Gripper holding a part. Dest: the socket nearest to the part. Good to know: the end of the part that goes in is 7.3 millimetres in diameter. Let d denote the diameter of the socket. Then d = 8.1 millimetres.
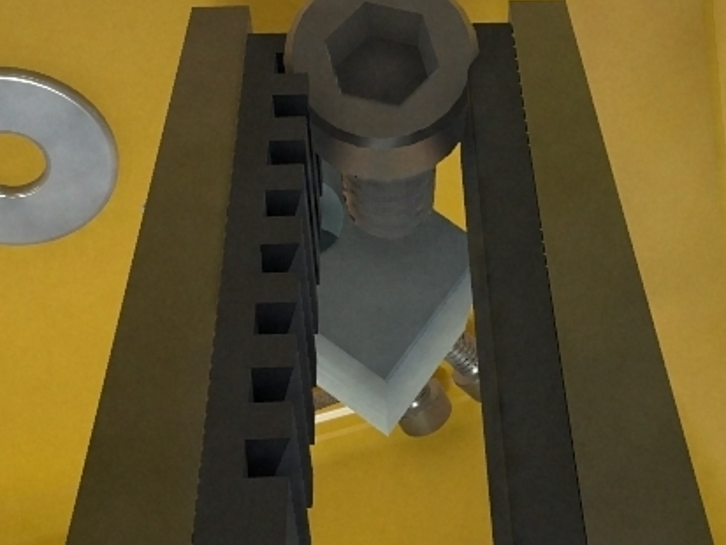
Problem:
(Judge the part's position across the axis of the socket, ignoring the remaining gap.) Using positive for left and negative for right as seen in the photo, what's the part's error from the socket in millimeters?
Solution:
-8.0 mm
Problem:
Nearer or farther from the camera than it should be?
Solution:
nearer
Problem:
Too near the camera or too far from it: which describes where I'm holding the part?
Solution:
Too near the camera.
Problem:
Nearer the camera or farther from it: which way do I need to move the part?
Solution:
Farther from it.
